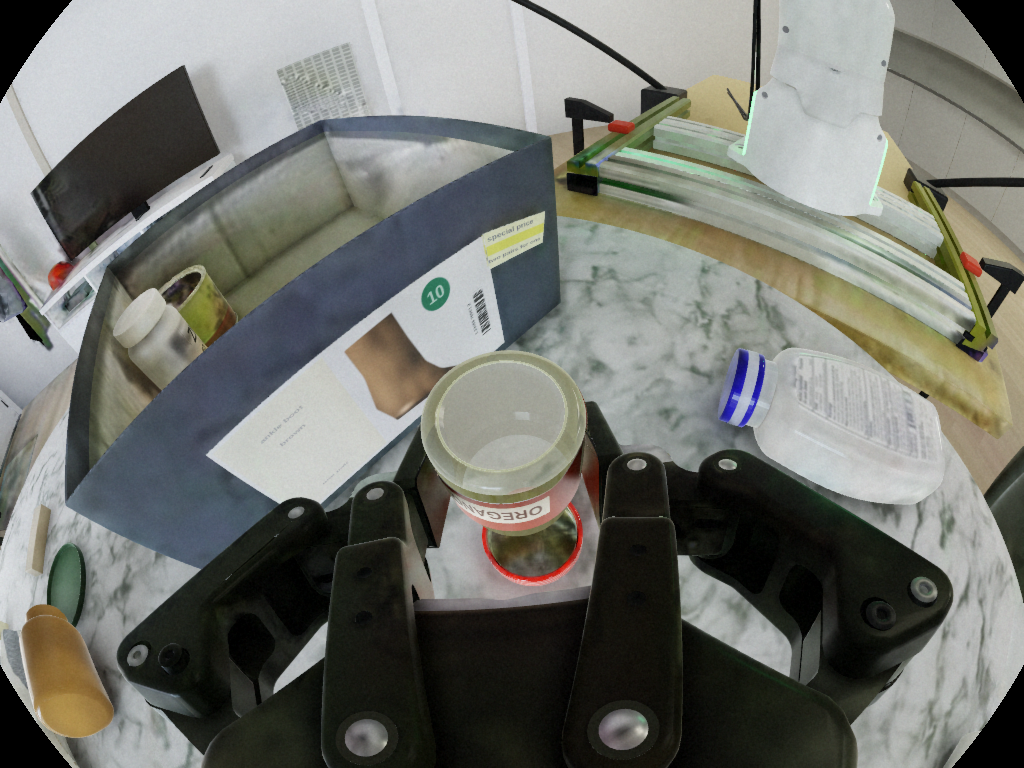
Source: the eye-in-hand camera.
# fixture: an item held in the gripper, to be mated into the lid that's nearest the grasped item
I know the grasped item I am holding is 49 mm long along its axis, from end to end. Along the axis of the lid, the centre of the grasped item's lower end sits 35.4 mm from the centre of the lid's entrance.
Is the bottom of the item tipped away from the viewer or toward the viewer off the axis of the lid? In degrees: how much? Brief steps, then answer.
If it were straight, the item would be seen about 23° from end-on
It's seen about 23° from end-on
Its top leans 23 - 23 = 0°
=> 0°
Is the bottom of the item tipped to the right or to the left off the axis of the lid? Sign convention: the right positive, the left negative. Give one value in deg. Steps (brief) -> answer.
Bottom at (517, 482)
30 mm back along its center line: (507, 444)
If it were straight, that would be at (505, 444)
The difference has a component of 2.0 px to the right
At about 3.38 px/mm, that's 2.0 / 3.38 = 0.6 mm
Its top leans asin(0.6 / 30) = 1° that way, so its bottom points to the left
=> -1
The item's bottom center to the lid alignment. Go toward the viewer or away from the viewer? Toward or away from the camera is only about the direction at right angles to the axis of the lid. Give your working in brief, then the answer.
Bottom at (517, 482), lid at (531, 532)
Gap along the axis ≈ 35.4 mm
Pushed straight in, it lands at (526, 513)
Its miss has a component of 19.7 px away from the viewer
Scale that way ≈ 2.16 px/mm
Offset = 19.7 / 2.16 = 9.1 mm
=> toward
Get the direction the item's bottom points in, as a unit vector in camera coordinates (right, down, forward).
[0.10, 0.59, 0.80]
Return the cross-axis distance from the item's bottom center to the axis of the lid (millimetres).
9.1
